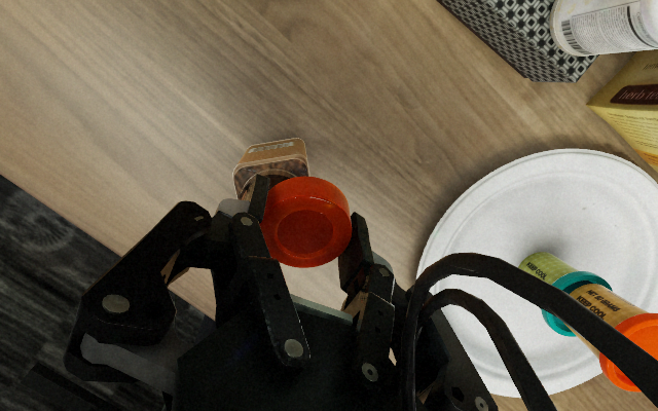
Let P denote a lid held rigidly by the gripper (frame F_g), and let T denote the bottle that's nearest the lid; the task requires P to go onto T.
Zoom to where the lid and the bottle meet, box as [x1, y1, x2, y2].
[170, 130, 410, 370]
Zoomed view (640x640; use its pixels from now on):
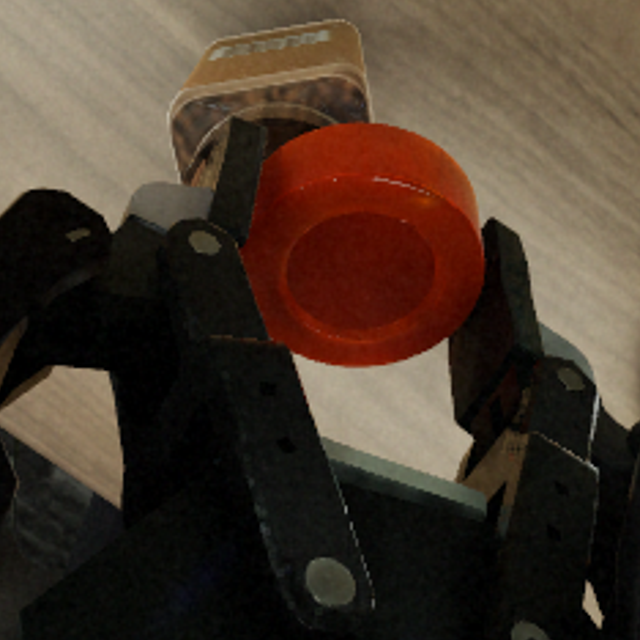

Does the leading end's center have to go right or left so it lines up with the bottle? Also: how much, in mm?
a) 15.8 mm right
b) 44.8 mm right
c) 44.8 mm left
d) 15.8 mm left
d

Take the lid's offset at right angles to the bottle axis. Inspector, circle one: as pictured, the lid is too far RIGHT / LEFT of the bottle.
Right

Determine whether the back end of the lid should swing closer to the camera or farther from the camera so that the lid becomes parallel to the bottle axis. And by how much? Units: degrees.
18° closer

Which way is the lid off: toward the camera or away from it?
Toward the camera, 1.3 mm.

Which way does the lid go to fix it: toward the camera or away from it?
Away from the camera, 1.3 mm.

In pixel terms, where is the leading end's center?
x=359, y=223

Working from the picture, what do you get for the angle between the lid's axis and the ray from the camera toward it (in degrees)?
36

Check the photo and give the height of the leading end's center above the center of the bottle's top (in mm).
9.0

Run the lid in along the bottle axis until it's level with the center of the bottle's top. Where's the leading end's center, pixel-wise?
x=358, y=209

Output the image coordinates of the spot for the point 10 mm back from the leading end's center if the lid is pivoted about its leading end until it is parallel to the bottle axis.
x=360, y=241
